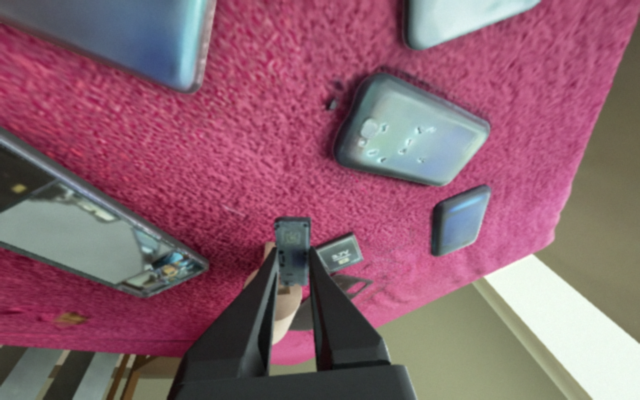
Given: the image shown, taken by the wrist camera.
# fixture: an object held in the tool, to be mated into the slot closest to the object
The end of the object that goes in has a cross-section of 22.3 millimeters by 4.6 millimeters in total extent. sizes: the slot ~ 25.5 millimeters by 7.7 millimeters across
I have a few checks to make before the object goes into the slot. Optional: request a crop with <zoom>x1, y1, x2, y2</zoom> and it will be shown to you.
<zoom>220, 190, 370, 340</zoom>
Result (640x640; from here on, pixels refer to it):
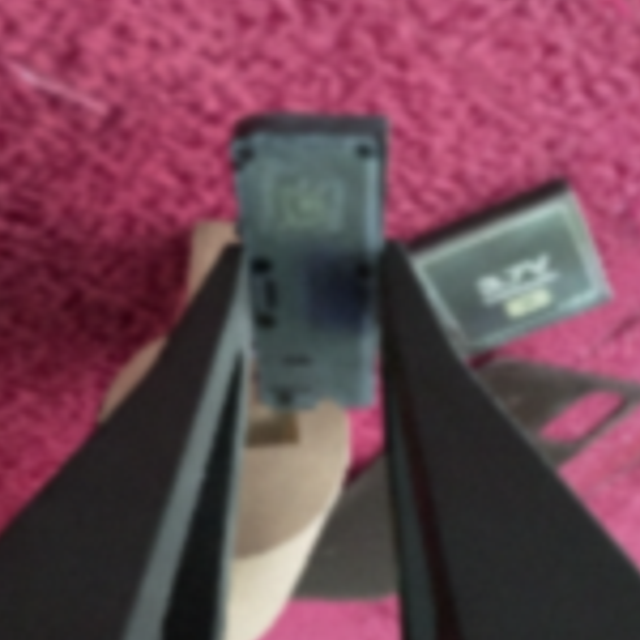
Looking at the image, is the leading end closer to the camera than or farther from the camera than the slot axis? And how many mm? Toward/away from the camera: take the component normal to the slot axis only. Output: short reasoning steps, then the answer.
Leading end at (318, 401), slot at (227, 428)
Gap along the axis ≈ 7.4 mm
Pushed straight in, it lands at (309, 422)
Its miss has a component of 31.8 px farther from the camera
Scale that way ≈ 5.22 px/mm
Offset = 31.8 / 5.22 = 6.1 mm
Answer: Farther, 6.1 mm
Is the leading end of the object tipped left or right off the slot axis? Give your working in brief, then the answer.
Leading end at (318, 401)
50 mm back along its center line: (309, 205)
If it were straight, that would be at (391, 219)
The difference has a component of 81.6 px left
At about 6.74 px/mm, that's 81.6 / 6.74 = 12.1 mm
Its tail end leans asin(12.1 / 50) = 14° that way, so its leading end points right
Answer: Right
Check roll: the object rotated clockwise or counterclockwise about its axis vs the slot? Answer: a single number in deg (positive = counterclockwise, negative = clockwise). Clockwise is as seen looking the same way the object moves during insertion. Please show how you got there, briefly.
Across its leading end, its midline runs from (267, 399) to (368, 402)
Matched to the slot, that would run from (266, 410) to (367, 392)
So it's rolled about 14° clockwise
Answer: -14
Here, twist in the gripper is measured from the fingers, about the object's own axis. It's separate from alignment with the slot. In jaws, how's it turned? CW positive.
+5°
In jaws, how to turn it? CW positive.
-5°
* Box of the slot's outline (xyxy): [154, 404, 298, 453]
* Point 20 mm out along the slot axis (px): (247, 365)
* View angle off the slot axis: 29°
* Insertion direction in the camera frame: [-0.29, 0.77, 0.57]
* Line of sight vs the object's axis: 33°
